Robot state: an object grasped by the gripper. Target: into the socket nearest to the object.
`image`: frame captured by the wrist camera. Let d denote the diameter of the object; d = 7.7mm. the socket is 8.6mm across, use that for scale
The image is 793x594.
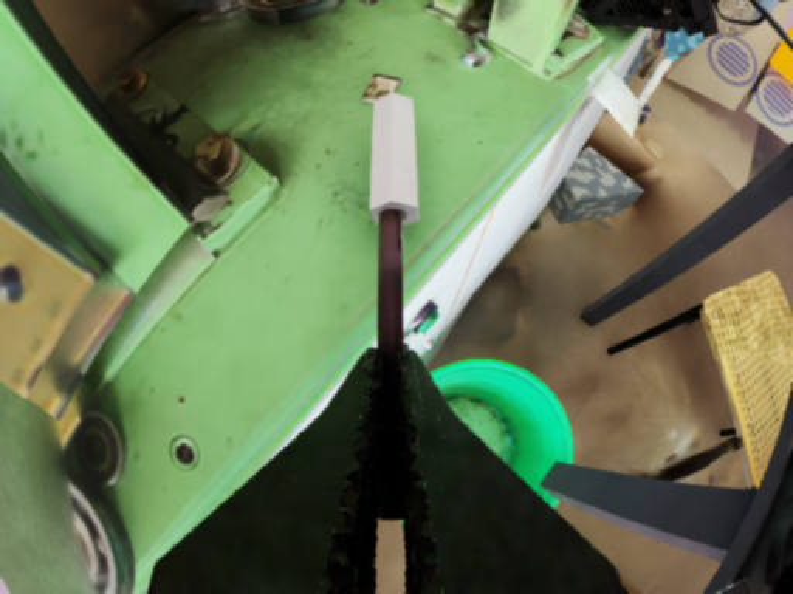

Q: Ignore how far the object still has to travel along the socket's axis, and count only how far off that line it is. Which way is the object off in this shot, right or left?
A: It's off to the left.

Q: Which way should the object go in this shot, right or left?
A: It should go right.

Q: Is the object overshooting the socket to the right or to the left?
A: left

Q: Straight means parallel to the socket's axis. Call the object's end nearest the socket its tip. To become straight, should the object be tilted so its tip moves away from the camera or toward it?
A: It should be tilted so its tip moves toward the camera.

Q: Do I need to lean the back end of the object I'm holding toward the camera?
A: No.

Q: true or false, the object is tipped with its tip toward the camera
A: false

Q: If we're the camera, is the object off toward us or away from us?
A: toward us

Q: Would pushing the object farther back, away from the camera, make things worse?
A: No

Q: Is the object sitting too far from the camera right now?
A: No
